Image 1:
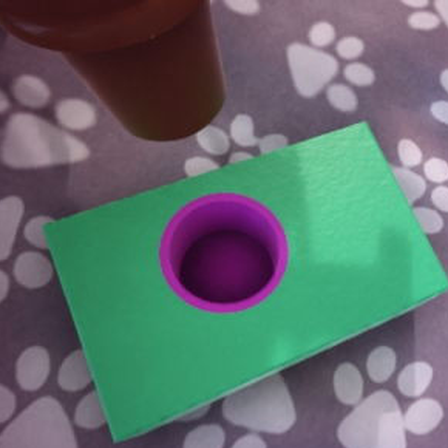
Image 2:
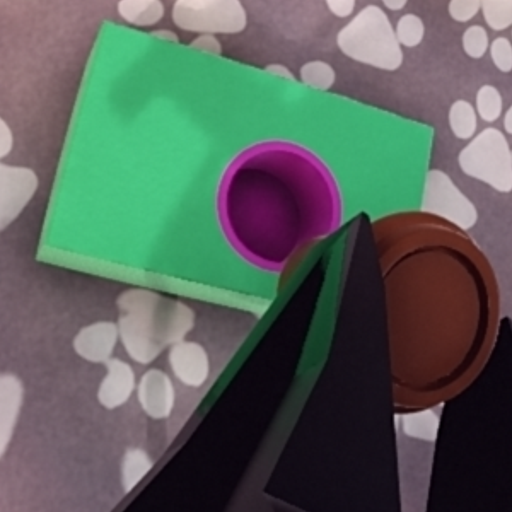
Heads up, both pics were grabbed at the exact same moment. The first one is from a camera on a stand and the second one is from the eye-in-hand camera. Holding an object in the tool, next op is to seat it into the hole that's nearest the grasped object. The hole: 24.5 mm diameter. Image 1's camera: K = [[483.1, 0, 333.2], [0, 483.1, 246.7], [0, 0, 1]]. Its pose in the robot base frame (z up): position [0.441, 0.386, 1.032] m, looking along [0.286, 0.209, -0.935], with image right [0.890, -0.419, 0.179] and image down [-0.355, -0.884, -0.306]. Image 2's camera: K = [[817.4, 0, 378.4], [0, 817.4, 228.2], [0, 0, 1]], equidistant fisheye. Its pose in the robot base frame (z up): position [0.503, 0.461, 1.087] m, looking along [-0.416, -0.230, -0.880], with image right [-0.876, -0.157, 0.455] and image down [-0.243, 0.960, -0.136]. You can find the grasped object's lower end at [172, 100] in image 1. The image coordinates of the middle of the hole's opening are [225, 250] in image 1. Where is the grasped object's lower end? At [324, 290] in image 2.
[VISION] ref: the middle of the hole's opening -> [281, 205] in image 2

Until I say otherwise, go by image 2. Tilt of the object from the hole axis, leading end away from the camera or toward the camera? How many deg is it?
2 degrees toward
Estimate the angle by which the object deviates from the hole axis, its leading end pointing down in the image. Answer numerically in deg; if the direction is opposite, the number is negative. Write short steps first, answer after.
Leading end at [324, 290]
30 mm back along its center line: [423, 317]
If it were straight, that would be at [406, 276]
The difference has a component of 44.9 px down in the image
At about 6.88 px/mm, that's 44.9 / 6.88 = 6.5 mm
Its tail end leans asin(6.5 / 30) = 13° that way, so its leading end points up in the image
=> -13
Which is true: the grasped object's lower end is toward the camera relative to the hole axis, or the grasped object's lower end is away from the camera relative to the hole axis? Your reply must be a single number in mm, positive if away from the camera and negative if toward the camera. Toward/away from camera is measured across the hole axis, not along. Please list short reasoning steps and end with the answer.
Image 2: leading end at [324, 290], hole at [281, 205]
Image 1: leading end at [172, 100], hole at [225, 250]
Let g be the gap along the axis, d the offset away from image 2's camera, and s the offset downward in image 2
s ≈ 18.2 mm
In image 2 it looks 0.5 mm out along the axis: 0.38 g + 0.92 d - 0.12 s = 0.5
In image 1 it looks 27.6 mm out along the axis: 0.3 g - 0.69 d + 0.66 s = 27.6
Solving: g = 30.1 mm, d = -9.5 mm
=> -9.5
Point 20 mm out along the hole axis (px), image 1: [222, 219]
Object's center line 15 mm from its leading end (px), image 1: [139, 32]
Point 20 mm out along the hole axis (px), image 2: [317, 188]
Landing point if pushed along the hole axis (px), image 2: [267, 300]
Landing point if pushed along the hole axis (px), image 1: [189, 175]
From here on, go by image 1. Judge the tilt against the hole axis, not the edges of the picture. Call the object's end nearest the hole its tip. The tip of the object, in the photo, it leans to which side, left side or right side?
right
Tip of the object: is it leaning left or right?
Right.
